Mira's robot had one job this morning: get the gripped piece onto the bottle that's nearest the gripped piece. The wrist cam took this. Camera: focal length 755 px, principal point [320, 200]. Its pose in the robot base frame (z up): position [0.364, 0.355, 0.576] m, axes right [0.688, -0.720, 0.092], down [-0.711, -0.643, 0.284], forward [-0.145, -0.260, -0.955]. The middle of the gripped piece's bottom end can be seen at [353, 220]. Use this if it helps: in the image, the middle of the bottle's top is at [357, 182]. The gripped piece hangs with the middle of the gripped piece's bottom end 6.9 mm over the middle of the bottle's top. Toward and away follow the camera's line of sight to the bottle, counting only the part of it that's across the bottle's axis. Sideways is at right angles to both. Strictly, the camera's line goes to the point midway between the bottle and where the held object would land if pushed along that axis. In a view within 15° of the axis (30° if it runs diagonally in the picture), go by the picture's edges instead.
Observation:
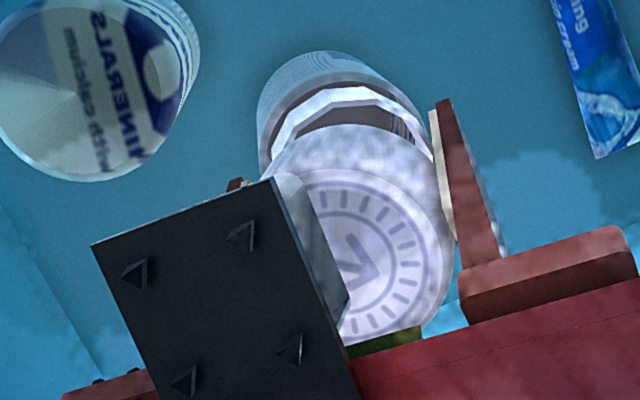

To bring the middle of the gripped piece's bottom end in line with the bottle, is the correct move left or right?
Right
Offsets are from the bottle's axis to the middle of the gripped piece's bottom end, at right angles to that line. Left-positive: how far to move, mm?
-4.8 mm
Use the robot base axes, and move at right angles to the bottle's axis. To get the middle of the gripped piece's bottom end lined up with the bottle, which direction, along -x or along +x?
+x
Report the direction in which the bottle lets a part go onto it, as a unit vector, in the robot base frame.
[0.00, 0.00, -1.00]
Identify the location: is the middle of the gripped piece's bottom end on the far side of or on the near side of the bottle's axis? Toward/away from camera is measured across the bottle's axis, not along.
Far side
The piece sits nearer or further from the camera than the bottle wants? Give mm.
Further, 5.7 mm.
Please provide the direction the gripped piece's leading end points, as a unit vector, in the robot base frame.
[0.23, -0.12, -0.97]
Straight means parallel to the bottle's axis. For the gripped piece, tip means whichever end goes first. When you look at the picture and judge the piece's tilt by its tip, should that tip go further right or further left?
The tip should go further left.
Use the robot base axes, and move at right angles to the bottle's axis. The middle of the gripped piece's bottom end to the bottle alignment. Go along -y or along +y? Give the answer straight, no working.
+y
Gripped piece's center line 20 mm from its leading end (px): [341, 257]
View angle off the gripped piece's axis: 24 degrees
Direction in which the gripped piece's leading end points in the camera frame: [0.16, -0.36, 0.92]
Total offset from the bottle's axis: 7.4 mm
